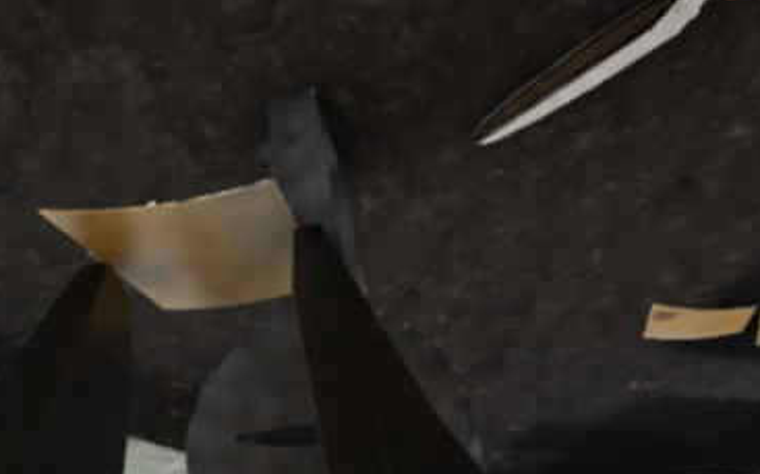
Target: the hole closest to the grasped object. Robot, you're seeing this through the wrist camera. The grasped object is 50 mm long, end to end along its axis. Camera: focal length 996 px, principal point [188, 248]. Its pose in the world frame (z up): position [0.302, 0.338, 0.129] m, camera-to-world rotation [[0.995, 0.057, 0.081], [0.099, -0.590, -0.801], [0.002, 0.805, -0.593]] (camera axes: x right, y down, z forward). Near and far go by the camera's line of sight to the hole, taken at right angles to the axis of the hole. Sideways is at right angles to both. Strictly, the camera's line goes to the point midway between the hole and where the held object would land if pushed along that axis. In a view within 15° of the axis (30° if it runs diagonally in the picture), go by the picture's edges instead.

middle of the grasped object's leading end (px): [244, 299]
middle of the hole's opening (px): [322, 433]
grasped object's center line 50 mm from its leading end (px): [132, 197]
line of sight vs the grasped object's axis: 21.4°
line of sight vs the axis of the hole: 27.6°
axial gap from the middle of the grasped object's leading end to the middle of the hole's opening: 21 mm
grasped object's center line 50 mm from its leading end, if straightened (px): [132, 95]
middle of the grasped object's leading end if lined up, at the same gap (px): [290, 375]
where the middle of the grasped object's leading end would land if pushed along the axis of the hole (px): [278, 360]
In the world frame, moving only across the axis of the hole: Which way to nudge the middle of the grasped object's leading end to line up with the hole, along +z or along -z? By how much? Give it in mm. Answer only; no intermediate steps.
+z, 15 mm
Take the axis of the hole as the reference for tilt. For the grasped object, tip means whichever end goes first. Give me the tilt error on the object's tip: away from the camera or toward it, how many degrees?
Away from the camera, 16.0°
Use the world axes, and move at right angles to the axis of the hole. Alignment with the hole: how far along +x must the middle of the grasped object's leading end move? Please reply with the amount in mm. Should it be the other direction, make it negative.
6
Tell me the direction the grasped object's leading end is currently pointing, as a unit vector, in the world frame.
[0.41, -0.86, -0.30]
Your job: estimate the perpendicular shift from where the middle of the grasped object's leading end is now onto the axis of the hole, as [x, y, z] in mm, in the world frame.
[6.2, 2.9, 15.5]
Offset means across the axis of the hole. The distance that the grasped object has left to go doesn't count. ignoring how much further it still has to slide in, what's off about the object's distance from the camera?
it's too far
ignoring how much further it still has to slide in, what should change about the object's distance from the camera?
make it closer
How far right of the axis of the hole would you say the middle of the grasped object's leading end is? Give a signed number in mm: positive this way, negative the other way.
-1
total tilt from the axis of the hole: 17.3°
